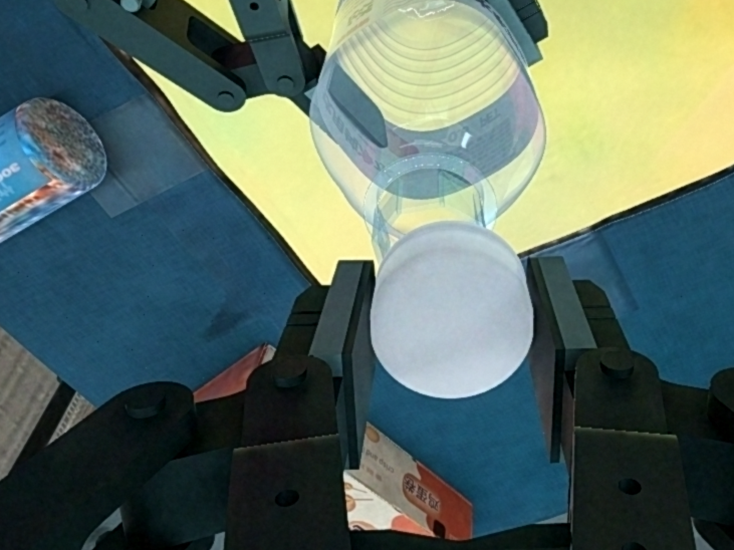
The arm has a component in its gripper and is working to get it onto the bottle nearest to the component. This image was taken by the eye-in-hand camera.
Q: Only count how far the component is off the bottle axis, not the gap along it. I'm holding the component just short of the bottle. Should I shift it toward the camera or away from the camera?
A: I should shift it toward the camera.
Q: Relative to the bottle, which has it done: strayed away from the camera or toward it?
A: away
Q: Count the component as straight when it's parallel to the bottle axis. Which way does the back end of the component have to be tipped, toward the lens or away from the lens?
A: Away from the lens
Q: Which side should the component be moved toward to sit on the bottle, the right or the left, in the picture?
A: left
